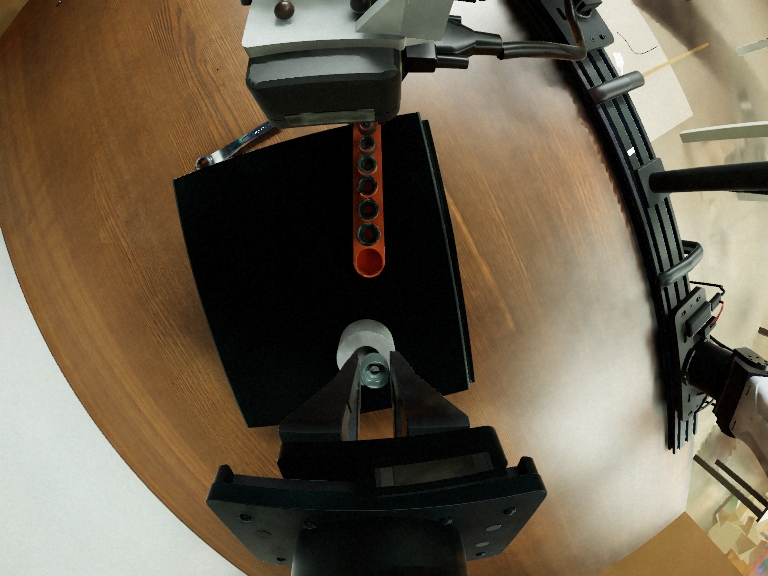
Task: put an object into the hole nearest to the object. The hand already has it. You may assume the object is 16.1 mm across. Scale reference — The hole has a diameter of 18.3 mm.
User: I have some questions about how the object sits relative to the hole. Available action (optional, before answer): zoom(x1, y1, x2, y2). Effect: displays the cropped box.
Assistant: zoom(320, 290, 420, 390)
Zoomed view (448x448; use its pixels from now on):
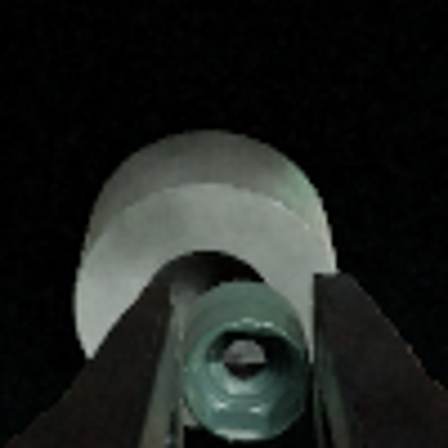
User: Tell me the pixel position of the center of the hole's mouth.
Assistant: (207, 311)
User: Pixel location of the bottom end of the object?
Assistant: (242, 339)
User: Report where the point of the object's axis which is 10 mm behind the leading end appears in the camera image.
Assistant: (244, 361)
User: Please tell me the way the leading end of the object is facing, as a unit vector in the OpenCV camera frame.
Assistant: [-0.06, -0.04, 1.00]
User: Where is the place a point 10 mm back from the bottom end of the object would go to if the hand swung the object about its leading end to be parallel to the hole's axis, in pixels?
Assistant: (243, 373)
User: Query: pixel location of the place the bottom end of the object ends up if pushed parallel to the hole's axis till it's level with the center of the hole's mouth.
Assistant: (240, 296)
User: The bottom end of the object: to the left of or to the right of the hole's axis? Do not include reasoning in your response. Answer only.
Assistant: right
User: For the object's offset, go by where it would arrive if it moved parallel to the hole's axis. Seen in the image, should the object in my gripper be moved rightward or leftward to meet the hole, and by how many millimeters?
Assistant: Leftward, 5 mm
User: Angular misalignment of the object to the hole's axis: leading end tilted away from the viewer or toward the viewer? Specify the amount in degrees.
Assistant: 9 deg away
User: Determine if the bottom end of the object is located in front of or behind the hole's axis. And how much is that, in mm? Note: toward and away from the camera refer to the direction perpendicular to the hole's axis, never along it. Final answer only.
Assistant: 2 mm in front
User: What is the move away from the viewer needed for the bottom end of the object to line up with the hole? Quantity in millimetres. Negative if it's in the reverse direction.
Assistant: 2
